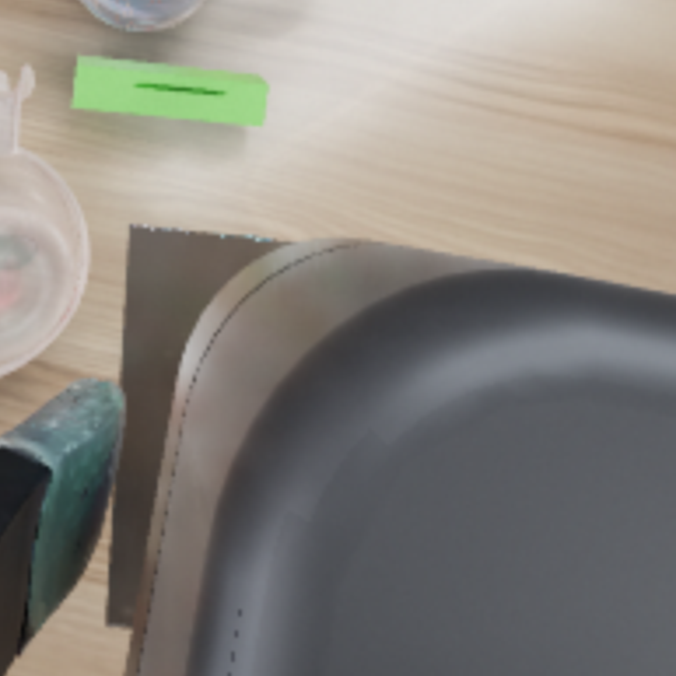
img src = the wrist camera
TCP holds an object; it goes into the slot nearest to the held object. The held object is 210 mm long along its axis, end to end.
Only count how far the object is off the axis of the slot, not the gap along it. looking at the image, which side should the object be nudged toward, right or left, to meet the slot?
right
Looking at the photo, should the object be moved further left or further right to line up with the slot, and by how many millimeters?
Further right, 9.0 mm
